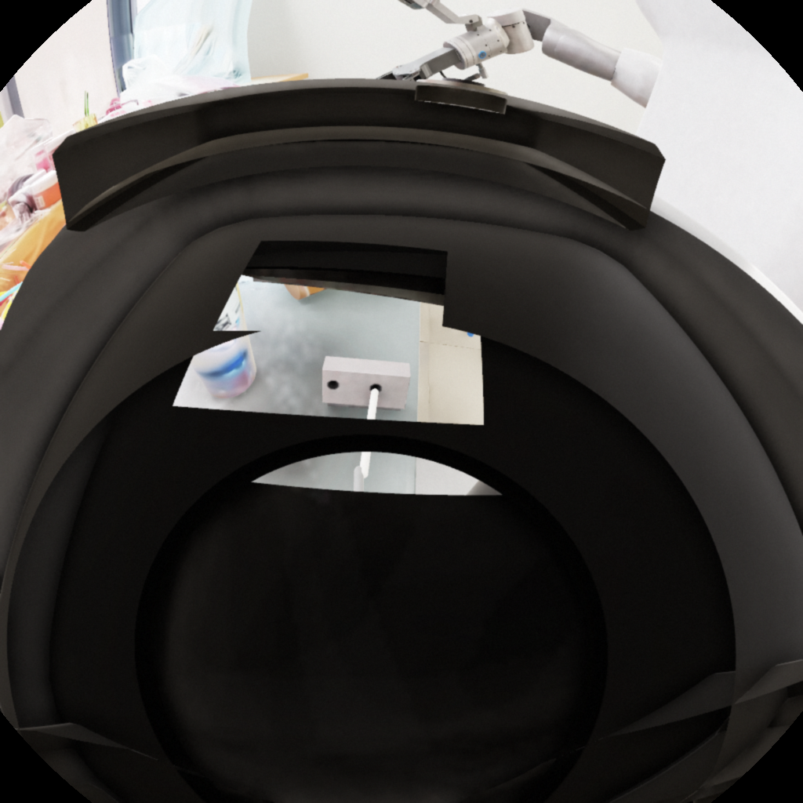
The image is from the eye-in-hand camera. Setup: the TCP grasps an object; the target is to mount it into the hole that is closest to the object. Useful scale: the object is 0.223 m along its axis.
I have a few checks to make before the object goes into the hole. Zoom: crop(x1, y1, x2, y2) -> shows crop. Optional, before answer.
crop(320, 360, 420, 460)
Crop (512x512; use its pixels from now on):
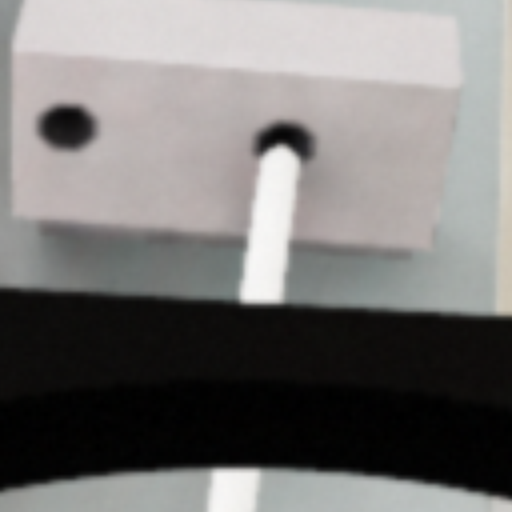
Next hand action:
It's lined up and straight, so guide it straight in.
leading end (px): (280,154)
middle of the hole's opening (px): (284,145)
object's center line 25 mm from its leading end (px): (276,254)
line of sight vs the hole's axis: 37°
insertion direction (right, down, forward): [-0.04, -0.63, 0.78]
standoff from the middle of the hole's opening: 2.4 mm
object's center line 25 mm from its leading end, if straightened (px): (276,252)
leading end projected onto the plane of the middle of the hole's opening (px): (280,145)
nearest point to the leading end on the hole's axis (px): (284,154)
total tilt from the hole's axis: 1°
